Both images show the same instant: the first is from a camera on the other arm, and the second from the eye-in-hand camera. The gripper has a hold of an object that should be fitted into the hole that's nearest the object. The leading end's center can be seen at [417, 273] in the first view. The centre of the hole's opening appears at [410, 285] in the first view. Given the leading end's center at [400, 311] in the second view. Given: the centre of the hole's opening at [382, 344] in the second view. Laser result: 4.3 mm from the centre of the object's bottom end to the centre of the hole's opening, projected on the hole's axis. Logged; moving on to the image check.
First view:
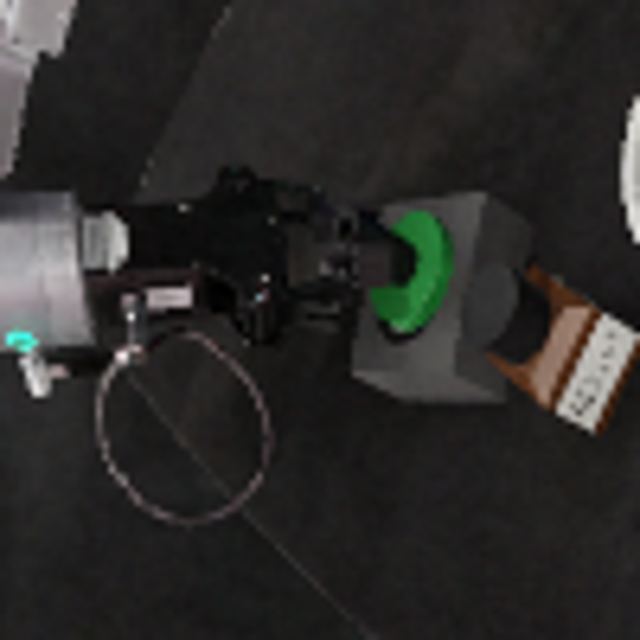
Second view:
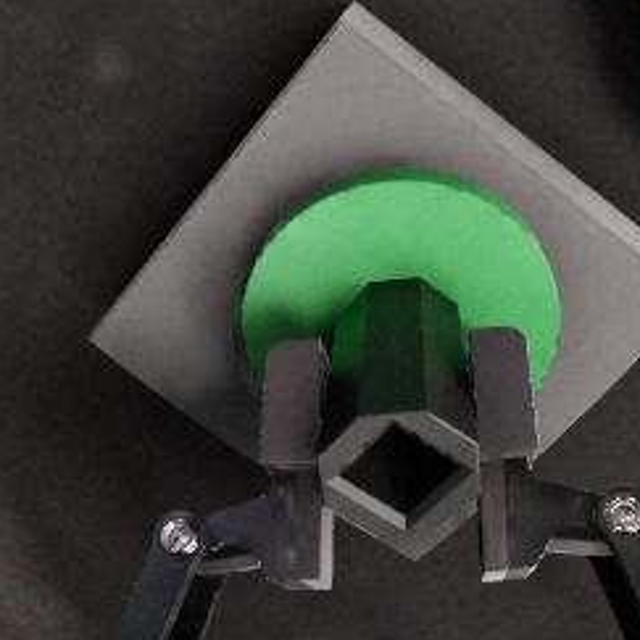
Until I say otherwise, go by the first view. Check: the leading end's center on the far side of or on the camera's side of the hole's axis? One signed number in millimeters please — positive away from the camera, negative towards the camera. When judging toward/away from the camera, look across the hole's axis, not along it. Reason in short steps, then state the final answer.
The first view: leading end at [417, 273], hole at [410, 285]
The second view: leading end at [400, 311], hole at [382, 344]
Let g be the gap along the axis, d the offset away from the first view's camera, and s the offset downward in the first view
s ≈ -6.2 mm
In the first view it looks -0.8 mm out along the axis: 0.82 g + 0.57 d = -0.8
In the second view it looks 2.7 mm across the axis (right is positive): -0.83 d + 0.56 s = 2.7
Solving: g = 4.2 mm, d = -7.4 mm
Final answer: -7.4

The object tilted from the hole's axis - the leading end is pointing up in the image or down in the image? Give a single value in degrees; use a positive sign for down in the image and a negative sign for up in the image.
-1

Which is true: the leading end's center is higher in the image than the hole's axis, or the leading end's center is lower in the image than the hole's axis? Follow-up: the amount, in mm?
higher, 6.2 mm

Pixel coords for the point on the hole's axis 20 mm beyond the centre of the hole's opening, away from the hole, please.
[380, 266]

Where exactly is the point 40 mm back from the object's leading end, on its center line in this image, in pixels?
[356, 235]

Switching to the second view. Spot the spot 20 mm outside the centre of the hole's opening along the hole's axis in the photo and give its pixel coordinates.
[377, 400]

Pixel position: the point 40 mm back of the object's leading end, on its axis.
[399, 441]

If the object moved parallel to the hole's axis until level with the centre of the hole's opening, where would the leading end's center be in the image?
[401, 301]

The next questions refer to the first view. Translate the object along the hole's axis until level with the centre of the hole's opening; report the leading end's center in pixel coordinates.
[423, 277]
